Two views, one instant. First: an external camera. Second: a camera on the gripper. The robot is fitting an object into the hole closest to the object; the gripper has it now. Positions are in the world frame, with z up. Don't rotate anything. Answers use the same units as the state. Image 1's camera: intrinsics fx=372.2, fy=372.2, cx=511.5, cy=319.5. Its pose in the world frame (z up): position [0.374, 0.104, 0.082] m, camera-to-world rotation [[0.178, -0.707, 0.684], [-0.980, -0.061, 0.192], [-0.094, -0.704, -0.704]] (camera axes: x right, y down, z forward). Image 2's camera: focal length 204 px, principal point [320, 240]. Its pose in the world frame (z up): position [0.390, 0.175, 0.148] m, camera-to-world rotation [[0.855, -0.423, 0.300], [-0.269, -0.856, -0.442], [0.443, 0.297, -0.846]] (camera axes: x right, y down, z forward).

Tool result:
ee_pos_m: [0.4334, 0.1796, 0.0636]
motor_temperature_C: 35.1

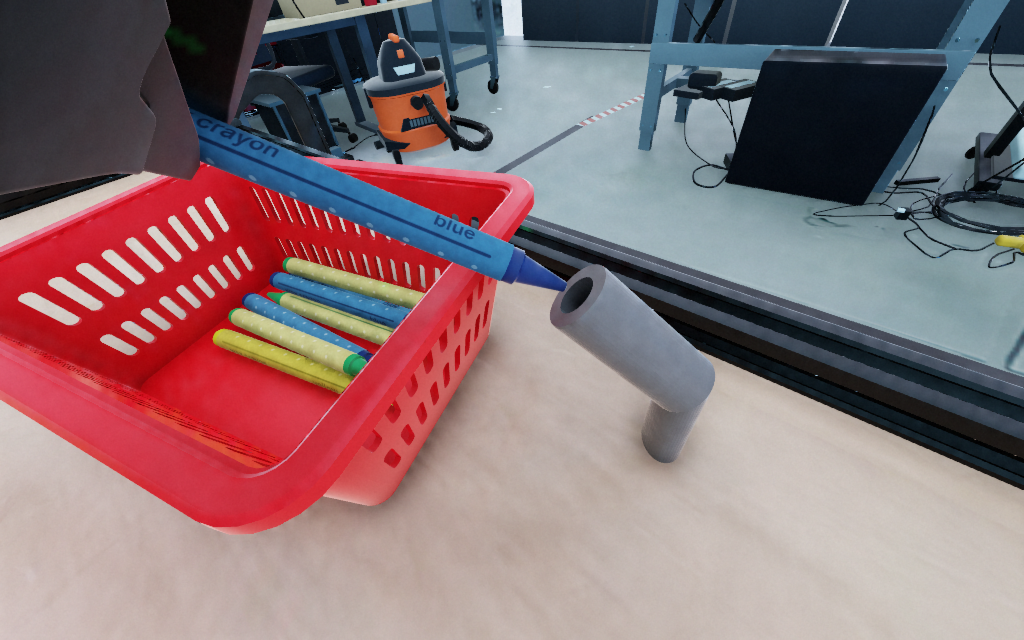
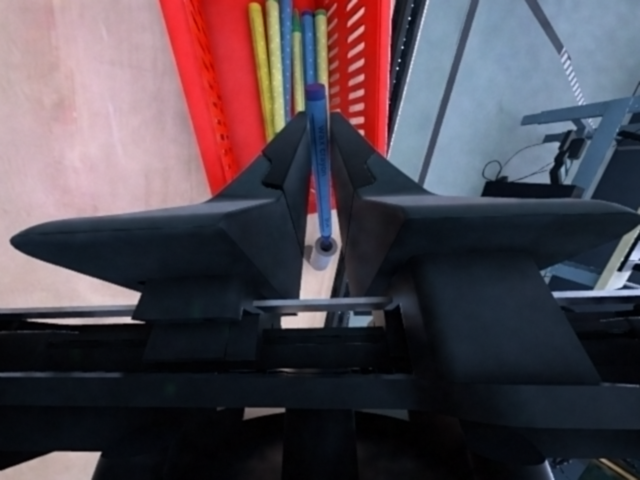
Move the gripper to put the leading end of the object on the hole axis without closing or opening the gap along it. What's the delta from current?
[-0.0002, -0.0002, 0.0002]
